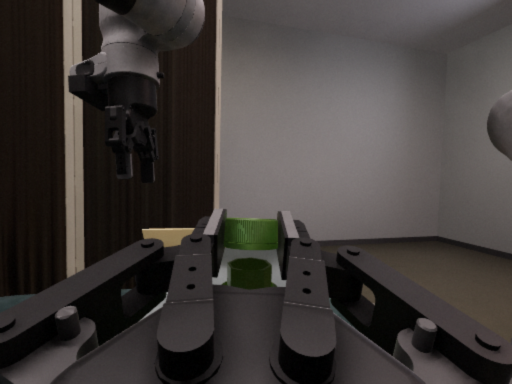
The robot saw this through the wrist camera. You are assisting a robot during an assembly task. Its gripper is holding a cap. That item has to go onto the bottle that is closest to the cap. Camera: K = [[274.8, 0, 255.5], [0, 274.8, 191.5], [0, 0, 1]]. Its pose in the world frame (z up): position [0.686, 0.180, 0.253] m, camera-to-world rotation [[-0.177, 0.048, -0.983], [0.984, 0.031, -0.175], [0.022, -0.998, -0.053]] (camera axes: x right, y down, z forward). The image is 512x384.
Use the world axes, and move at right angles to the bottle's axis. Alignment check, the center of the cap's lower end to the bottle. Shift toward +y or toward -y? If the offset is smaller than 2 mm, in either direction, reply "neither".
neither
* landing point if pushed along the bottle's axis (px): (250, 264)
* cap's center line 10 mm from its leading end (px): (251, 228)

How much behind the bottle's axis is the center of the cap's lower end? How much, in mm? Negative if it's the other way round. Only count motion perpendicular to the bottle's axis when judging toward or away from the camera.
-0.2
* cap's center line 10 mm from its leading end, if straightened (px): (251, 229)
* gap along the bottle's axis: 9.6 mm

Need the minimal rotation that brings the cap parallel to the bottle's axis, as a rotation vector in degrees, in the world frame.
[-1, 8, 0]

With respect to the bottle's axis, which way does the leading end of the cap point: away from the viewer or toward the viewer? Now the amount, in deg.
8° toward

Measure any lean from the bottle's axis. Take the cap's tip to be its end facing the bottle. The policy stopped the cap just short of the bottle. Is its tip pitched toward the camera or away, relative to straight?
Its tip is pitched toward the camera.
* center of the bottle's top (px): (249, 263)
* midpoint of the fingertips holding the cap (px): (251, 230)
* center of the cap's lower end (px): (250, 247)
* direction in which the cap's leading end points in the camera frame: [-0.03, 1.00, -0.09]
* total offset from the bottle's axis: 0.6 mm
